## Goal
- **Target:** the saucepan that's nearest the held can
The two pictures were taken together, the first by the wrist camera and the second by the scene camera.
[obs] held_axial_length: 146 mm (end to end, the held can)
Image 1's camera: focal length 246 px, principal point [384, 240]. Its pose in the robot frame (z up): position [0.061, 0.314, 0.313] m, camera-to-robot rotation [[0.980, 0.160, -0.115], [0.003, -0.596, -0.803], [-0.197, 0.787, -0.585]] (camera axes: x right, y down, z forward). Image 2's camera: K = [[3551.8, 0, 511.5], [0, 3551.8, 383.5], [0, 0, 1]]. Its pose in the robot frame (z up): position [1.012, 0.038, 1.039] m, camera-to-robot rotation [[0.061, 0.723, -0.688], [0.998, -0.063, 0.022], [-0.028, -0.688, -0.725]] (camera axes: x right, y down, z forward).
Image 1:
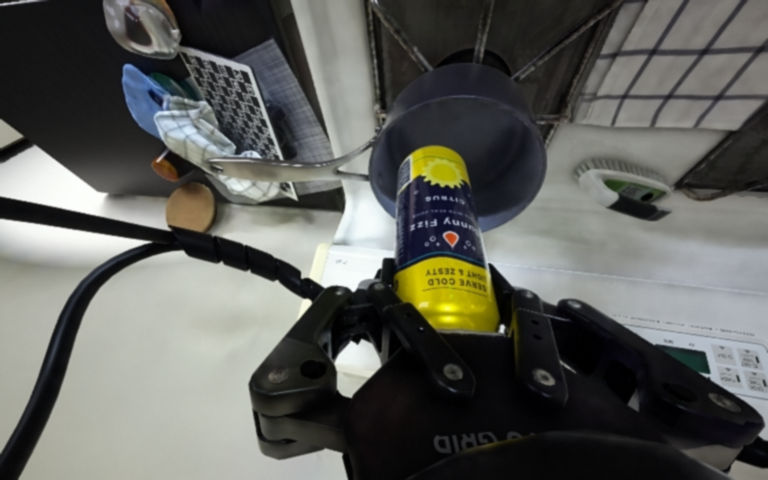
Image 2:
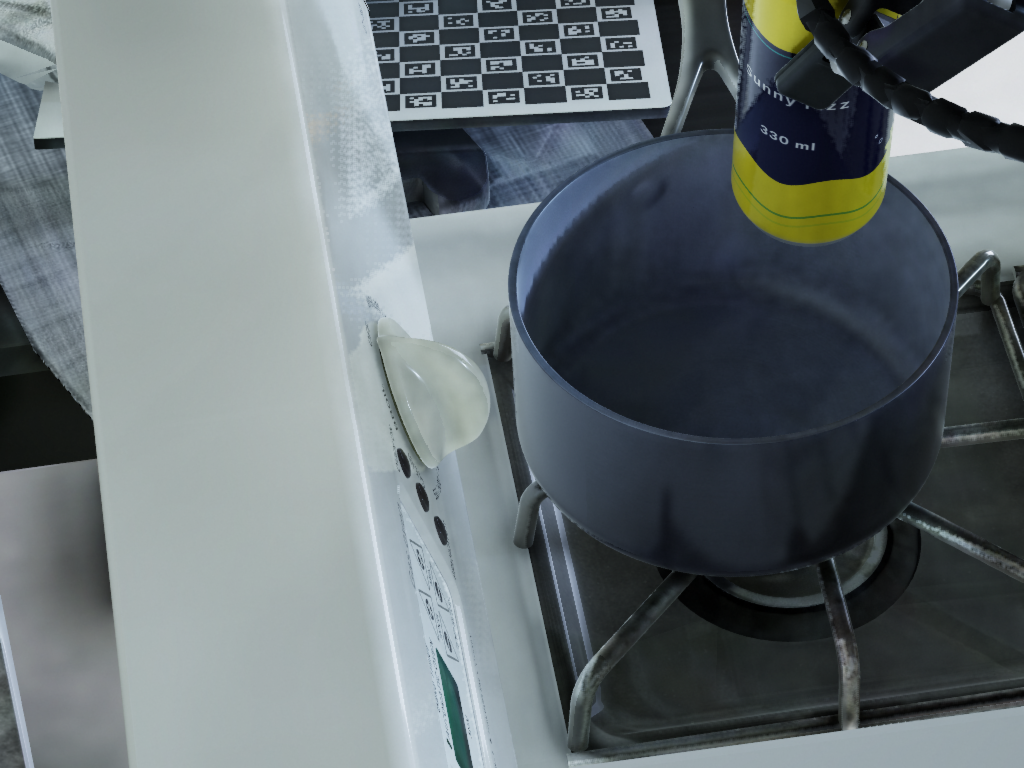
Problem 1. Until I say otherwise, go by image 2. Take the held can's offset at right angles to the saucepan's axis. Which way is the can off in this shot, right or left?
It's off to the right.
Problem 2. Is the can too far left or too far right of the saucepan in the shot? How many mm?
Right, 26.3 mm
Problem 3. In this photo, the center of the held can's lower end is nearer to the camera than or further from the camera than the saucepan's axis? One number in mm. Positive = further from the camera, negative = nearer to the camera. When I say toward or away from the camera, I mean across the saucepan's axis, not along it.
+24.6
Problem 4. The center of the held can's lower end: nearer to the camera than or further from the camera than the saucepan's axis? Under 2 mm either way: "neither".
Further
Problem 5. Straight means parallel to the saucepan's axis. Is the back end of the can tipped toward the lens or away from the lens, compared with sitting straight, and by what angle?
Toward the lens, 8°
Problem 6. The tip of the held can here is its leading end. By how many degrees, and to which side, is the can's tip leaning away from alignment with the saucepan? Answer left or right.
2 degrees, left
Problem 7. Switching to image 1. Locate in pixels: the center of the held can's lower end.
[430, 170]
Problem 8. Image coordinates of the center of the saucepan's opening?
[448, 184]
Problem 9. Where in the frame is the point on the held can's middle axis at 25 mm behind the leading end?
[432, 190]
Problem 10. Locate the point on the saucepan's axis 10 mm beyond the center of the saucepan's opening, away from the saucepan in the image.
[448, 191]
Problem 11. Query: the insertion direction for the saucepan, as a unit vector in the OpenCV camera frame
[0.20, -0.79, 0.58]
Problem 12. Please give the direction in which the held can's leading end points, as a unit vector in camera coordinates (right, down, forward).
[0.06, -0.80, 0.60]
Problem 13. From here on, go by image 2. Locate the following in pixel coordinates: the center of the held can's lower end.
[807, 195]
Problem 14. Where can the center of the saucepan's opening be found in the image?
[732, 279]
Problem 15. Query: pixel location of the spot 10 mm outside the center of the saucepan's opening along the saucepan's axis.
[733, 260]
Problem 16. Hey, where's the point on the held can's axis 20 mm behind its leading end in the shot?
[810, 161]
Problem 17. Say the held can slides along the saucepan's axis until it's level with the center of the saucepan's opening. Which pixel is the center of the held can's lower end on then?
[805, 235]
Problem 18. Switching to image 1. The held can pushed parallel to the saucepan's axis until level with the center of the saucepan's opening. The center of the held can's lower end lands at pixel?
[432, 156]
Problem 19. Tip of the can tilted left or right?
Left
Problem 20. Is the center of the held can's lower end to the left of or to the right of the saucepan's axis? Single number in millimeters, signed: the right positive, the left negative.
-17.5
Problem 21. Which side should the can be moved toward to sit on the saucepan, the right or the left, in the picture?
right
